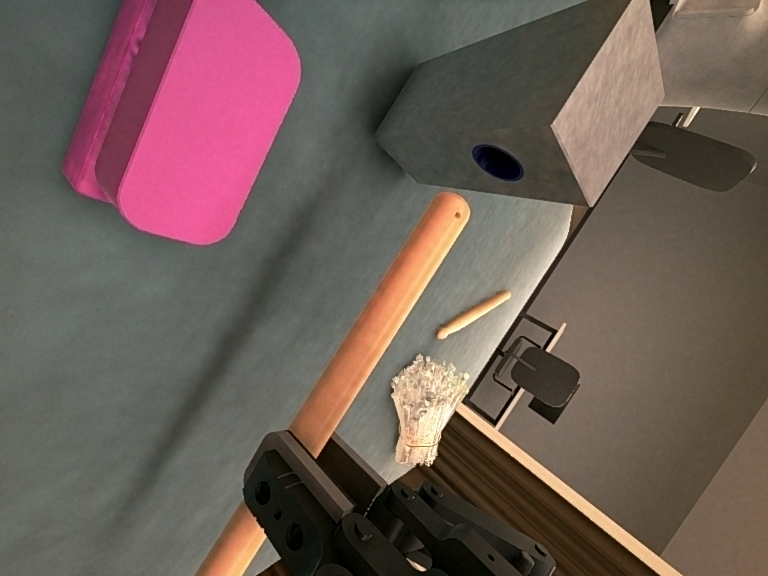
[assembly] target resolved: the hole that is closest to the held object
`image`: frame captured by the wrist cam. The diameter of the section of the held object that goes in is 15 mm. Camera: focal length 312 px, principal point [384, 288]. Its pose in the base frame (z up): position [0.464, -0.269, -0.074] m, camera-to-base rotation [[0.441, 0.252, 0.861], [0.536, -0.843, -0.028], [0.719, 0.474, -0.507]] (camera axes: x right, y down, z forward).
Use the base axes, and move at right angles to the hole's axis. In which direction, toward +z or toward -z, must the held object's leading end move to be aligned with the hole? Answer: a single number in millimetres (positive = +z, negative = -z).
+2.3

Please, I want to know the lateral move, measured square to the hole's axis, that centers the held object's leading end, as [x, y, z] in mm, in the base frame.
[7.8, 0.0, 2.3]

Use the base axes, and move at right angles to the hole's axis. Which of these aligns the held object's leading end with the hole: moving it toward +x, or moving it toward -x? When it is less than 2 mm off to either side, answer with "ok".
+x

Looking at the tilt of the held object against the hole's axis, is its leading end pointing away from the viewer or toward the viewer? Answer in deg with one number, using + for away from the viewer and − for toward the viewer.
0

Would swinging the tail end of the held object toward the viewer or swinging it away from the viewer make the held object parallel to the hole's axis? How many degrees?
0°

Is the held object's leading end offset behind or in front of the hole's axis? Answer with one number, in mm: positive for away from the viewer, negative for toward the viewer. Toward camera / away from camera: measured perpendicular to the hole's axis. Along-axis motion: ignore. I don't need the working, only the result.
-5.9

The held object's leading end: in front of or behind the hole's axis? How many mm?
in front, 5.9 mm

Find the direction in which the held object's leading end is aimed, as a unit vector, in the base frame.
[0.00, 1.00, 0.00]

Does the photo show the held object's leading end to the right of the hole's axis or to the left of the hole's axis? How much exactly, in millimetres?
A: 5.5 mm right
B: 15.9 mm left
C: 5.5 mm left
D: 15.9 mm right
C

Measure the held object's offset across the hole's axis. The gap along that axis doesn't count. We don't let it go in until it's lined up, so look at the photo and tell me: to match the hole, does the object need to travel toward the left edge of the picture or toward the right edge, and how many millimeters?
Toward the right edge, 5.5 mm

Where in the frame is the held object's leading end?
[457, 197]

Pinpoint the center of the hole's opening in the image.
[497, 163]

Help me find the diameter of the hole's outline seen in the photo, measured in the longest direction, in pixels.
50 px

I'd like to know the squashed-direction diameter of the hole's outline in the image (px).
25 px

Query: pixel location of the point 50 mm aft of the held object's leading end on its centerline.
[384, 312]

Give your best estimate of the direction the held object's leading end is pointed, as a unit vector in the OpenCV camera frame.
[0.53, -0.84, -0.02]

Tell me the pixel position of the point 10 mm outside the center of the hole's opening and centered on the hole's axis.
[482, 186]

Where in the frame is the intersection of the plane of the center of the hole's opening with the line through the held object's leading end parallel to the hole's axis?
[488, 149]

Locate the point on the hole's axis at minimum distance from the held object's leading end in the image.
[467, 209]

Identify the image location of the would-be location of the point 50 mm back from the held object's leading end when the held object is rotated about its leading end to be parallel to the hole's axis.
[384, 312]

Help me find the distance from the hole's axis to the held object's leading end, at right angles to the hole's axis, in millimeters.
8.1 mm
